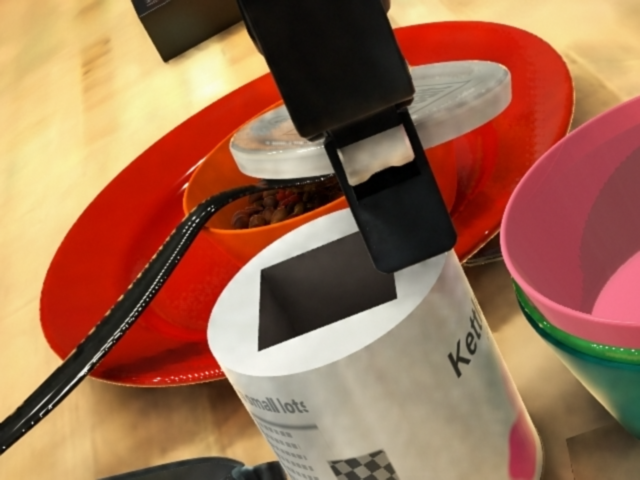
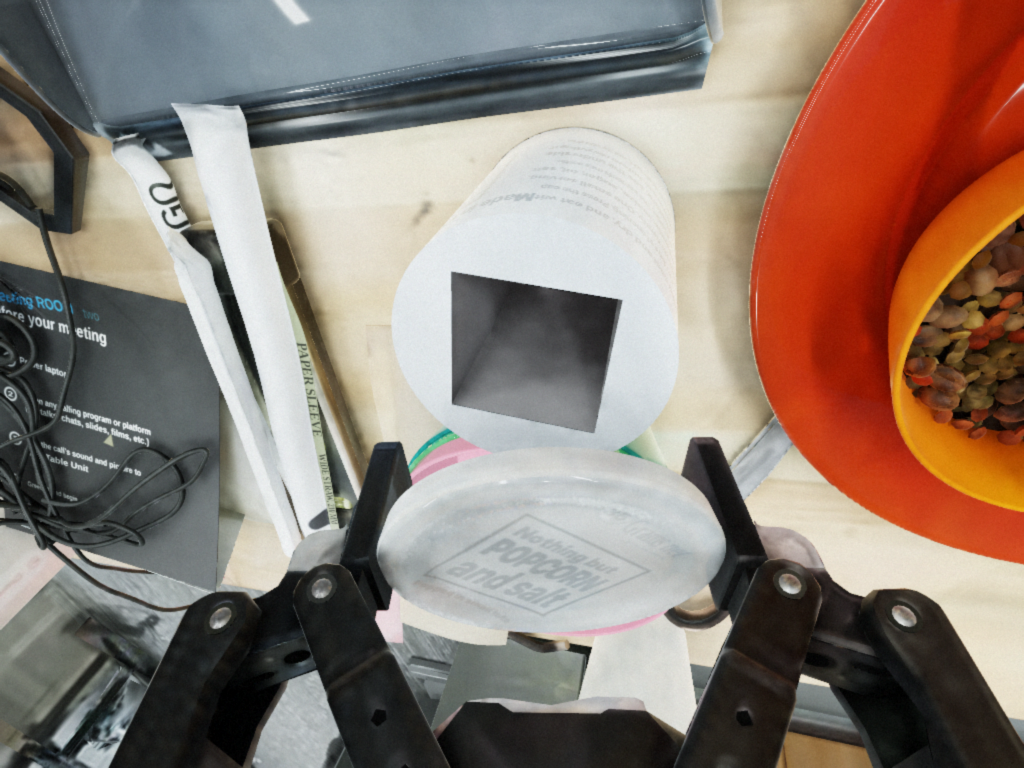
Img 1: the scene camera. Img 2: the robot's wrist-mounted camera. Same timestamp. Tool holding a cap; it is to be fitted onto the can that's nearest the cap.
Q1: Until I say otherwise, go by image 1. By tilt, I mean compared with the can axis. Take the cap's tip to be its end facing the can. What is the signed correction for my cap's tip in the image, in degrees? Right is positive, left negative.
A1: 11.5°
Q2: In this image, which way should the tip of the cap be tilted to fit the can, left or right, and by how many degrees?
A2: Right, 11.5 degrees
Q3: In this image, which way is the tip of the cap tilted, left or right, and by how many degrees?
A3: Left, 11.5 degrees
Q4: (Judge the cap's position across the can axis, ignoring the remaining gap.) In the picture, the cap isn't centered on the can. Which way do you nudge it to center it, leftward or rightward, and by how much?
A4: Leftward, 31.7 mm
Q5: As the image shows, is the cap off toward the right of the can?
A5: Yes
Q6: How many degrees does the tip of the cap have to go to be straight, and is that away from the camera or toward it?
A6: 12.0°, away from the camera
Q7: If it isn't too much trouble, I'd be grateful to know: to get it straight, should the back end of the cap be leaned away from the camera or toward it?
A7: Toward
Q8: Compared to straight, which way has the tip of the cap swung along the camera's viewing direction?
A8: Toward the camera
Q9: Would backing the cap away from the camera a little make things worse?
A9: Yes
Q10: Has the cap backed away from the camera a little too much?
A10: Yes
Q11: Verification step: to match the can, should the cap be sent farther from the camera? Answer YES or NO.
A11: NO
